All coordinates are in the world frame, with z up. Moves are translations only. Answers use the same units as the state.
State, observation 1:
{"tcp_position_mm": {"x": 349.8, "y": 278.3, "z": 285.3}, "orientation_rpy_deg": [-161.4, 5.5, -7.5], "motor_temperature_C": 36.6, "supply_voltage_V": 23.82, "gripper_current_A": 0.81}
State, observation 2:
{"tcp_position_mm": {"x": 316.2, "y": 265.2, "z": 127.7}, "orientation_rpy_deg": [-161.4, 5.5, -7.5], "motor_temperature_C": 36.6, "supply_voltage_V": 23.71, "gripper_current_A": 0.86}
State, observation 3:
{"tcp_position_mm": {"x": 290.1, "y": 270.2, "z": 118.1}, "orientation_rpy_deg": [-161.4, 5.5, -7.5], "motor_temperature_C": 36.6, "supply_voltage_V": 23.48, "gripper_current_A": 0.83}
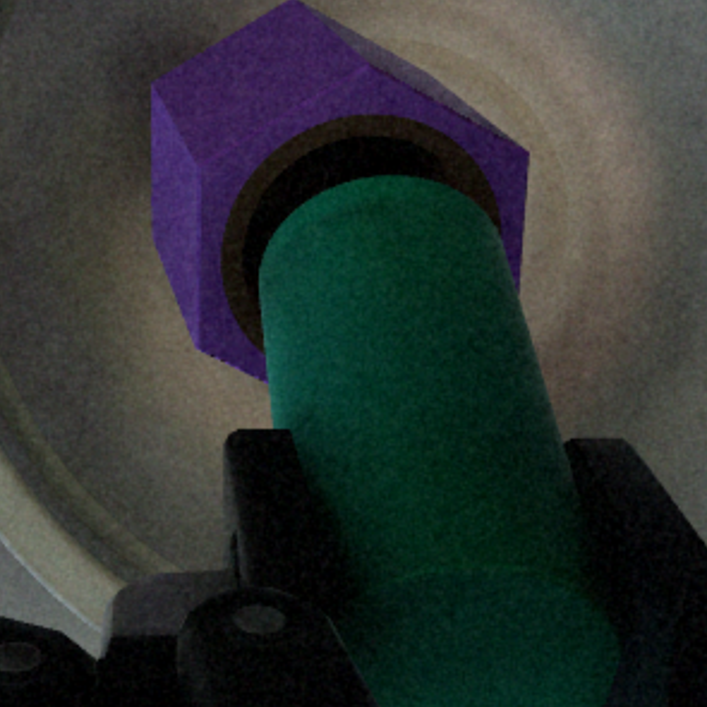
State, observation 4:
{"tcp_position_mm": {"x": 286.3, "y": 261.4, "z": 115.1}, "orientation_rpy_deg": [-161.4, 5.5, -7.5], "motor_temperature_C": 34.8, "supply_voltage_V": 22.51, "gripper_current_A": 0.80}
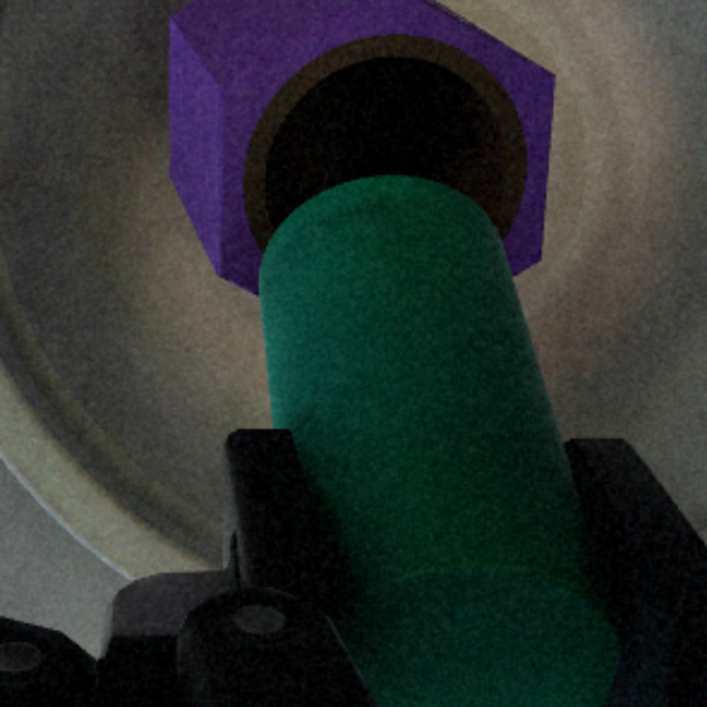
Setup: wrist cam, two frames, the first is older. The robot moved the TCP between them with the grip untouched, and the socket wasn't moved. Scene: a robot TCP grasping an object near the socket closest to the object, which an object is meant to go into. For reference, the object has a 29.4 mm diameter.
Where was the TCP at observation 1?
{"x": 349.8, "y": 278.3, "z": 285.3}
